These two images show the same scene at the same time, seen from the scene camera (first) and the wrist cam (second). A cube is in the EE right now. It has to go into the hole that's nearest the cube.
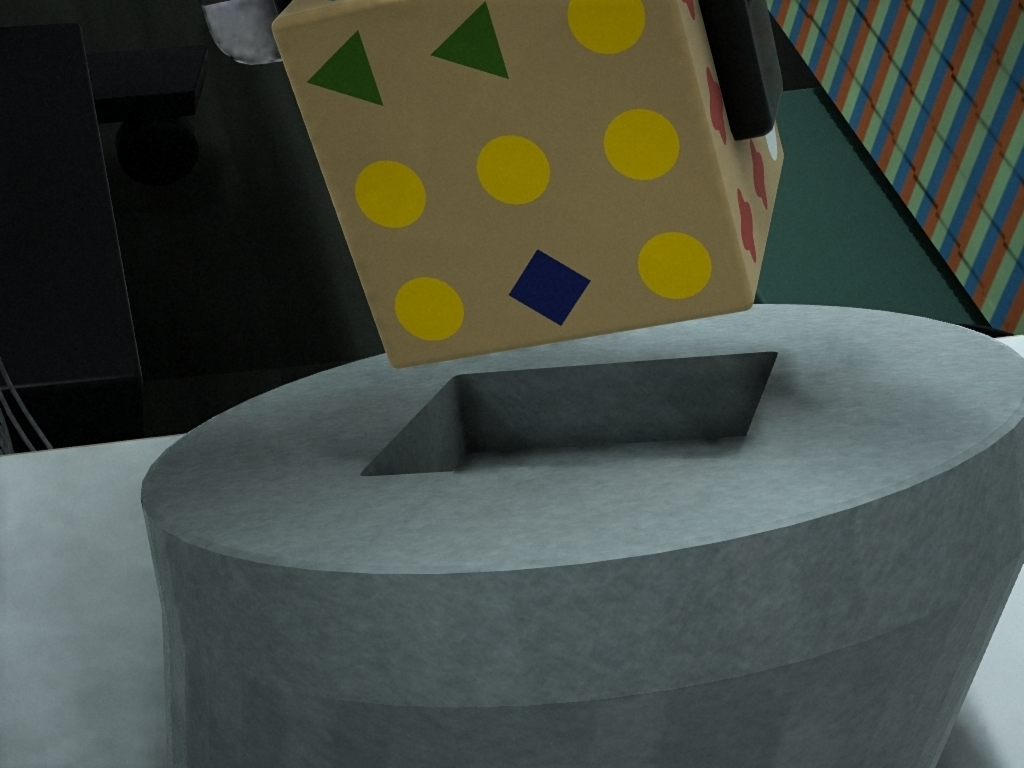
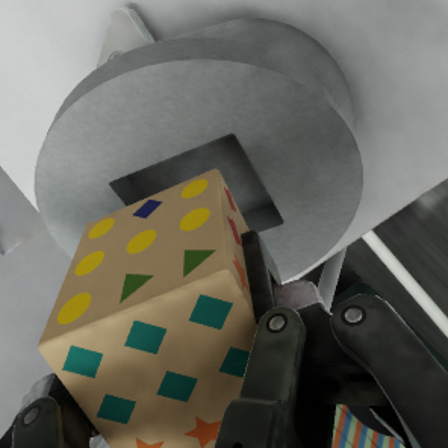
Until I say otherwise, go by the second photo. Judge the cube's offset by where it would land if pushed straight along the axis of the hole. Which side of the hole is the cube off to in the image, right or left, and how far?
Left, 8 mm
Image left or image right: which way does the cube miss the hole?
Image left
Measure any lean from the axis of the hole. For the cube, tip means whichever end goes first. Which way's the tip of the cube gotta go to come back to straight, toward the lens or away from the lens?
Toward
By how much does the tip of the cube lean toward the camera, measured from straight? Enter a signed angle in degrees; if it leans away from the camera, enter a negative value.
-14.5°
